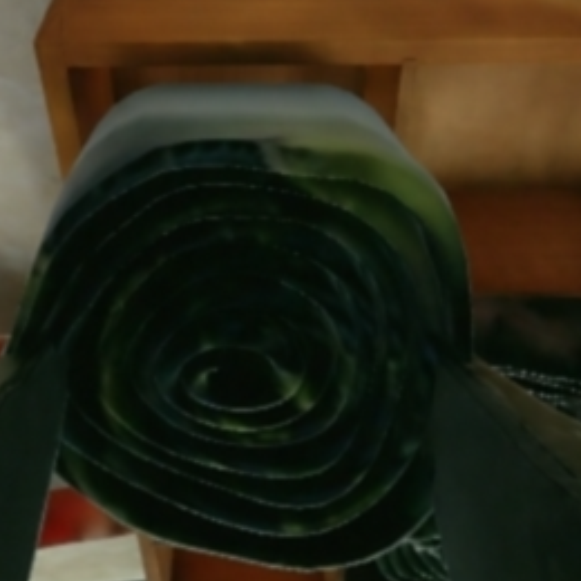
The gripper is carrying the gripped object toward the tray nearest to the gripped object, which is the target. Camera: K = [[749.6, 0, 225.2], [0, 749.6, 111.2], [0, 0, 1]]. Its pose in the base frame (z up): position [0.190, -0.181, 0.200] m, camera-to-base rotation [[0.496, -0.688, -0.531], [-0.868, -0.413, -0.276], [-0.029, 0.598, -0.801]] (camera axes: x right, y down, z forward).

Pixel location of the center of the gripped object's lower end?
[241, 233]
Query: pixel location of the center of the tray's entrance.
[236, 191]
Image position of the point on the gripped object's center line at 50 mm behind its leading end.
[237, 342]
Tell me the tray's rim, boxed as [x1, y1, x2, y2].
[65, 63, 403, 290]
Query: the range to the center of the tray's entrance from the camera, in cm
20.5 cm
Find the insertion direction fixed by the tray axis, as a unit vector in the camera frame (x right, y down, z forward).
[0.03, -0.60, 0.80]
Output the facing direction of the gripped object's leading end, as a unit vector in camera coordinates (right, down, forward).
[0.03, -0.26, 0.97]
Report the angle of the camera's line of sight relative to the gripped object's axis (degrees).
24.1 deg
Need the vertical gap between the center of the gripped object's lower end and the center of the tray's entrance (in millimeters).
16.4 mm
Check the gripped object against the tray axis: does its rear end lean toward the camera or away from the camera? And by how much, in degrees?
Toward, 21.8 deg
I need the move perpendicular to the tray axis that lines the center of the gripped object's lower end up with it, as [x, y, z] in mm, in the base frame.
[-1.5, 1.0, 0.0]
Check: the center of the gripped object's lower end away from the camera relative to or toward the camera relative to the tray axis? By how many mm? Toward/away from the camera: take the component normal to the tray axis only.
Toward, 0.8 mm
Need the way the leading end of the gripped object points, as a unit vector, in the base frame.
[-0.32, -0.19, -0.93]
